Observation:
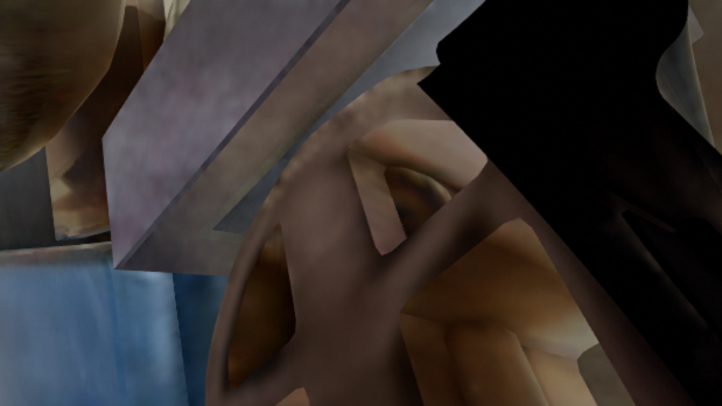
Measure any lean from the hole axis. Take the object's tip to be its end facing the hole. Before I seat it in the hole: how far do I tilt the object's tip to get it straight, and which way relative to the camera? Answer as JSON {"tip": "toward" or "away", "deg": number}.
{"tip": "toward", "deg": 13}

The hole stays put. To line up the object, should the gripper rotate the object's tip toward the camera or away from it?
Rotate the tip 13° toward the camera.

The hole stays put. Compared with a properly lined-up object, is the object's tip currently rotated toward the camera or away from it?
The tip is rotated 13° away from the camera.

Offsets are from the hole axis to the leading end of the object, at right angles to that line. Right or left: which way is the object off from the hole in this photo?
It's off to the left.

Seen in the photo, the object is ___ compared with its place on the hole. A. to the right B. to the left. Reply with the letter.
B

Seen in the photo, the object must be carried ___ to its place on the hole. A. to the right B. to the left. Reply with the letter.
A
